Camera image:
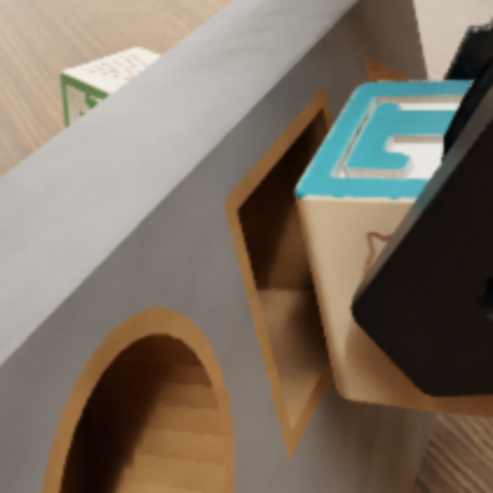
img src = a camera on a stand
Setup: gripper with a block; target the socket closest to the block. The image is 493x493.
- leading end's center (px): (345, 231)
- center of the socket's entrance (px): (308, 257)
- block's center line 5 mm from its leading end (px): (382, 233)
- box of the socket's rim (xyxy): [236, 107, 364, 430]
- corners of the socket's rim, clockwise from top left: (322, 107), (364, 293), (291, 430), (236, 210)
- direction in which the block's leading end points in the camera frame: [-0.89, 0.05, 0.44]
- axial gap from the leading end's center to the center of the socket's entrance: 6 mm
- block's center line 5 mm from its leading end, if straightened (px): (381, 231)
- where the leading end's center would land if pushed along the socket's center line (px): (301, 231)
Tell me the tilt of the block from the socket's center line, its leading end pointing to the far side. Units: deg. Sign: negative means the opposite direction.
-2.3
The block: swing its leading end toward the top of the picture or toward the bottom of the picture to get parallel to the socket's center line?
down
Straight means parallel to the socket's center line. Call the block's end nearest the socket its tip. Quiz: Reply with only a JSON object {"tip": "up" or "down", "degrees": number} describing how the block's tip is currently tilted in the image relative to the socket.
{"tip": "up", "degrees": 2.5}
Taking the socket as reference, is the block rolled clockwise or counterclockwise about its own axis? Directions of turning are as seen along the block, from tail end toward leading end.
counterclockwise
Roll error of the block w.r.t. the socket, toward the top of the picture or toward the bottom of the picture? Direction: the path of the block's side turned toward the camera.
down
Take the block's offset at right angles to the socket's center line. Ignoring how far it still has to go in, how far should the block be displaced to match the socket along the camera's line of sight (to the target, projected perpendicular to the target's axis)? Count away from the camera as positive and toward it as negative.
+2 mm
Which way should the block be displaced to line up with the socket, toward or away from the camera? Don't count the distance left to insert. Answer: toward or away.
away
